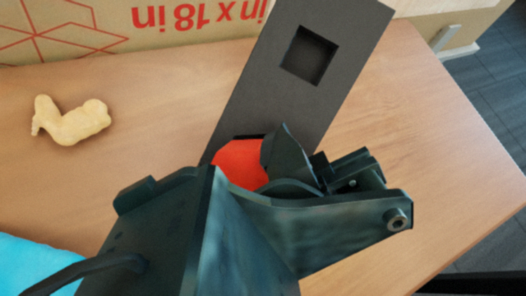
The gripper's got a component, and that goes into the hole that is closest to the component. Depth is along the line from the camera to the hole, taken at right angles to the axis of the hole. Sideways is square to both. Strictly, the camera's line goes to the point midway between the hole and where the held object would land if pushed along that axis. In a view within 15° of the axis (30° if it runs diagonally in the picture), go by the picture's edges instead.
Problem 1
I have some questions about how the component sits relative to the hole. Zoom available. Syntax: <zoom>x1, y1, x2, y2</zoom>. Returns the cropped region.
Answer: <zoom>200, 120, 320, 240</zoom>
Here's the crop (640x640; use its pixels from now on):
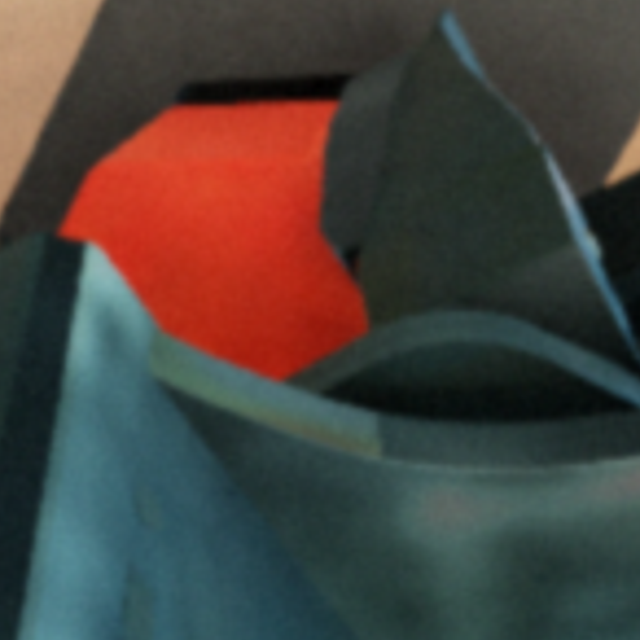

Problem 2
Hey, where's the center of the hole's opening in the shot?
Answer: (283, 224)

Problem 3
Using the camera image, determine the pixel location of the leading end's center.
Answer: (271, 256)

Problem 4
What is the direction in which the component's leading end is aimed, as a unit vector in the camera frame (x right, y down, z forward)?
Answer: [0.11, -0.20, 0.97]

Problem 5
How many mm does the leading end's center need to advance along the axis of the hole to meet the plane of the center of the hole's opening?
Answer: 11.3 mm

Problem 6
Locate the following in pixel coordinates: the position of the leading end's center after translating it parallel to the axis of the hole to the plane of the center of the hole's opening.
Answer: (283, 225)

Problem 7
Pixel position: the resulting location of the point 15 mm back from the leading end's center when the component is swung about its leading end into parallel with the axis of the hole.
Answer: (252, 305)

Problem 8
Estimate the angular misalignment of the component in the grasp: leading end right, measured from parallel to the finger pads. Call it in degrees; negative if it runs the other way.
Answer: 0

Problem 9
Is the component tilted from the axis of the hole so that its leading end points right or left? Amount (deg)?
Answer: right, 3°

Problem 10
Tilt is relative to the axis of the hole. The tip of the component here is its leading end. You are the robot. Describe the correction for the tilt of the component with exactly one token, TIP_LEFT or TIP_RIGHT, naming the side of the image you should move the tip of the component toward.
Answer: TIP_LEFT

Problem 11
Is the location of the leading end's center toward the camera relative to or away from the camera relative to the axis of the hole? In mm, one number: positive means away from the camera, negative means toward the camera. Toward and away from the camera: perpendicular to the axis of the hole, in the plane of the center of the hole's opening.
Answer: 0.1
